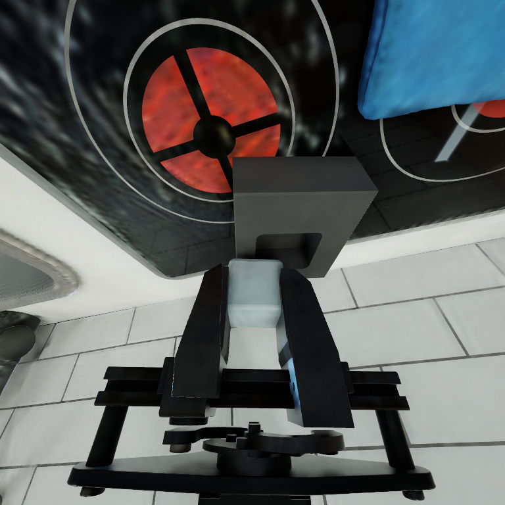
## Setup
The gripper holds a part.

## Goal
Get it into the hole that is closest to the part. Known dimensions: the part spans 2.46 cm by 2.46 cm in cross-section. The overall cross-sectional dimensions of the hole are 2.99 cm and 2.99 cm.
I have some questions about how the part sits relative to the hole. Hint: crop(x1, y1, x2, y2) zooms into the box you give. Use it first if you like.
crop(180, 170, 390, 380)
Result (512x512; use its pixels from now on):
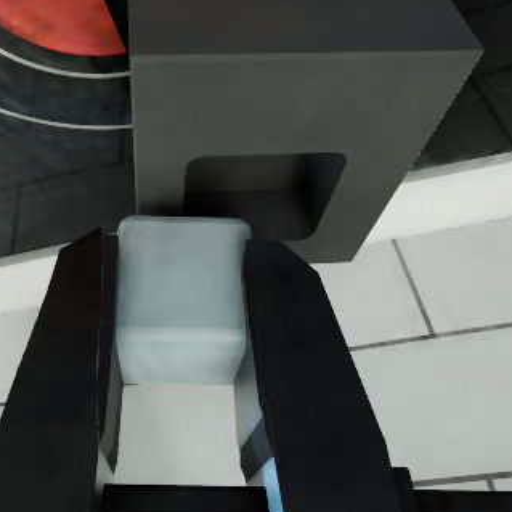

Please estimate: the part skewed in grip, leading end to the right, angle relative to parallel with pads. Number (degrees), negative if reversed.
0

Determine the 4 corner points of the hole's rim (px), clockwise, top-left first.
[186, 156], [352, 151], [310, 240], [179, 245]

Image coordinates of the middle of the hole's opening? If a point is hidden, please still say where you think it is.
[256, 203]

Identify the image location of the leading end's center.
[182, 246]

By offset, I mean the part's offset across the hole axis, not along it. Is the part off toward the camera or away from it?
away

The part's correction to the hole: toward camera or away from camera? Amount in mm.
Toward camera, 3.8 mm.

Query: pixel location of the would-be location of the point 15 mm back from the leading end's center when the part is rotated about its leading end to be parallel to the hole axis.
[188, 315]

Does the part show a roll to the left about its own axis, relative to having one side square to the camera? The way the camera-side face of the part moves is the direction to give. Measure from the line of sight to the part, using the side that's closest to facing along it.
no

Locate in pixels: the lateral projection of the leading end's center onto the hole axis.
[261, 225]

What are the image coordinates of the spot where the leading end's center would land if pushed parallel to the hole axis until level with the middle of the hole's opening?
[180, 224]

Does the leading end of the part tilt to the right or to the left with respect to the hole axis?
right

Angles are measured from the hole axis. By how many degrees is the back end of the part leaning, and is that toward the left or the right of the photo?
5°, toward the left.
